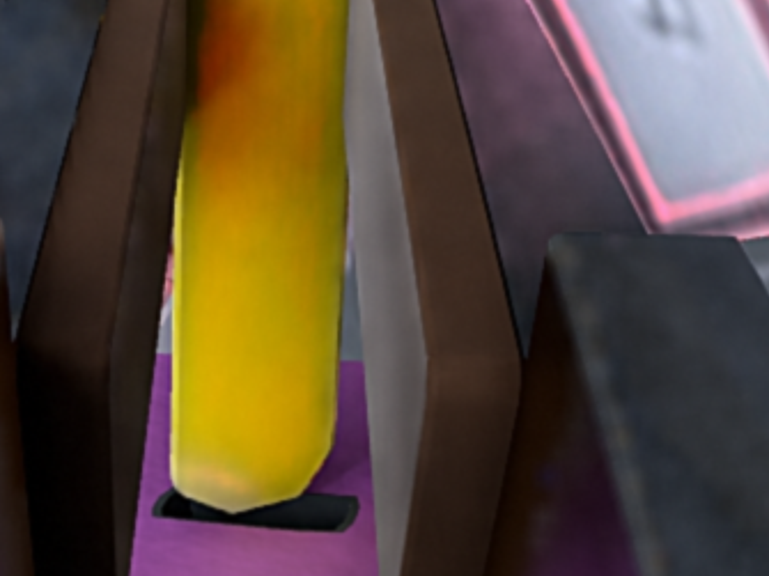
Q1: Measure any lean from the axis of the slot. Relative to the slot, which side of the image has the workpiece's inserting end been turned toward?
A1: Left
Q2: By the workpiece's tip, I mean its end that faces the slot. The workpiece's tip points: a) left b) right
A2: a
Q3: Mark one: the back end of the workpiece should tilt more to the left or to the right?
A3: left
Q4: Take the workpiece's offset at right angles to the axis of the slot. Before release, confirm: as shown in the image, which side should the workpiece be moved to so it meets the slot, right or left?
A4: Right
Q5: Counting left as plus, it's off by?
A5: 0.6 mm
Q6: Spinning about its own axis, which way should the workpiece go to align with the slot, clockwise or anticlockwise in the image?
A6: It should go clockwise.
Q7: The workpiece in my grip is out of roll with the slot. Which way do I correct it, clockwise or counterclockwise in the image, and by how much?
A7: Clockwise, by 26°.
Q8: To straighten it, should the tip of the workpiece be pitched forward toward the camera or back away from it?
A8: The tip should be pitched forward toward the camera.
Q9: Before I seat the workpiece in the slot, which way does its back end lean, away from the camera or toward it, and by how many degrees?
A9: Toward the camera, by 5 degrees.
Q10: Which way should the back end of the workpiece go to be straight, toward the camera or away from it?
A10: Away from the camera, by 5°.
